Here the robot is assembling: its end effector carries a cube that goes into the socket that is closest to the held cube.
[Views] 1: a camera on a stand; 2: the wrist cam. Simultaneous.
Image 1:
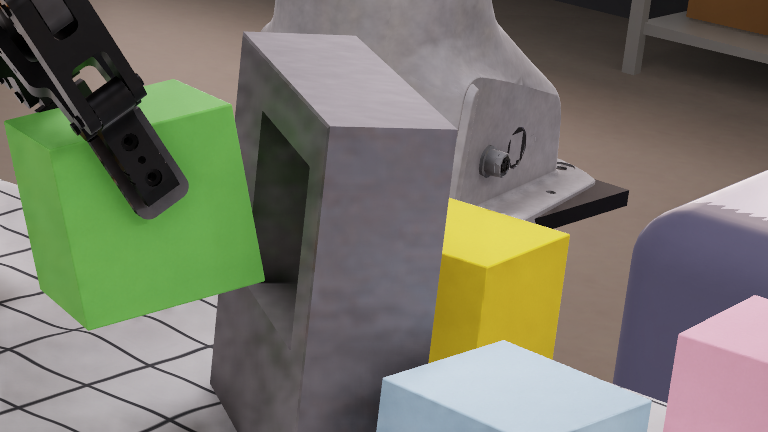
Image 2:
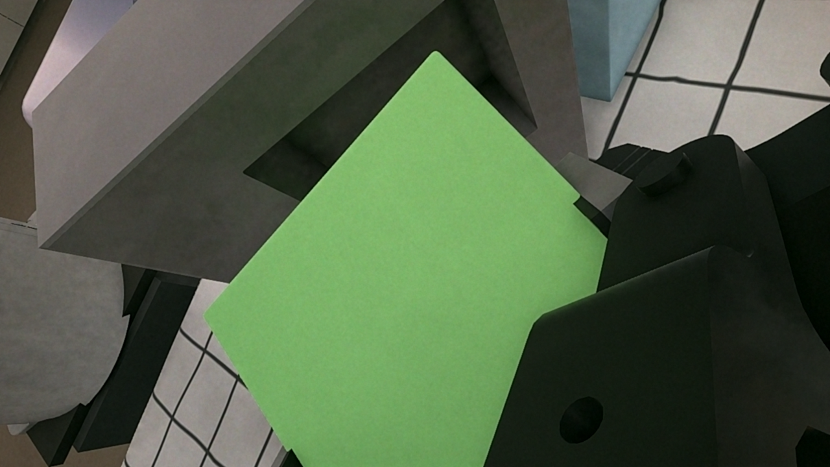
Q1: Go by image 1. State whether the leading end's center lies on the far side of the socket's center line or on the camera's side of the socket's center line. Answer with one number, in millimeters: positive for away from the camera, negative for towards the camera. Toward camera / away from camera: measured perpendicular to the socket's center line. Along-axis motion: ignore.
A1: +8.0

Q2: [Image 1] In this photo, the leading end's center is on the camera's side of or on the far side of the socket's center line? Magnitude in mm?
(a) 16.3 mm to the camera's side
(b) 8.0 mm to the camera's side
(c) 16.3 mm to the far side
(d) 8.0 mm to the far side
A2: d

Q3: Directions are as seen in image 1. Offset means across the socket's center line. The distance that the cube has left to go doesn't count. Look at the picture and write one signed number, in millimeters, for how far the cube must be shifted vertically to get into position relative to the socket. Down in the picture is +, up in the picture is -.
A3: +19.1 mm

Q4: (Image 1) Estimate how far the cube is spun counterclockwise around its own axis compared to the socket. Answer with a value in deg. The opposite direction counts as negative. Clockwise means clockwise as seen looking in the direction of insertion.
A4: +7

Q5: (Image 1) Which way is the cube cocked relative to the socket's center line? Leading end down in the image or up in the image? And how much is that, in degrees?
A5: up, 15°

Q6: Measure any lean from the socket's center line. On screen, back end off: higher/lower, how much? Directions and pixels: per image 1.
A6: Lower, 15°

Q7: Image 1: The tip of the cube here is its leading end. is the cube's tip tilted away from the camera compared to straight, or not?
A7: yes

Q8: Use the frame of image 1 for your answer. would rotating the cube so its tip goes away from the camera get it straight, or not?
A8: no

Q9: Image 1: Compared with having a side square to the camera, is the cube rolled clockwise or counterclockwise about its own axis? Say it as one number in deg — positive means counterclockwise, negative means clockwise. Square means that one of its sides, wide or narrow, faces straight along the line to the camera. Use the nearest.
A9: -14
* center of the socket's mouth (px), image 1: [276, 227]
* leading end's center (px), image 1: [219, 177]
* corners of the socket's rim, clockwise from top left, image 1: [262, 110], [309, 166], [290, 351], [245, 282]
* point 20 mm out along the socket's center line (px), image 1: [225, 227]
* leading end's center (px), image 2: [385, 207]
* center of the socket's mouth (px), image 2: [416, 146]
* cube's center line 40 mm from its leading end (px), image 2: [486, 330]
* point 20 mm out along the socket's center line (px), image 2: [447, 194]
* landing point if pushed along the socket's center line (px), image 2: [355, 151]
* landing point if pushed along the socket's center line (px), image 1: [271, 178]
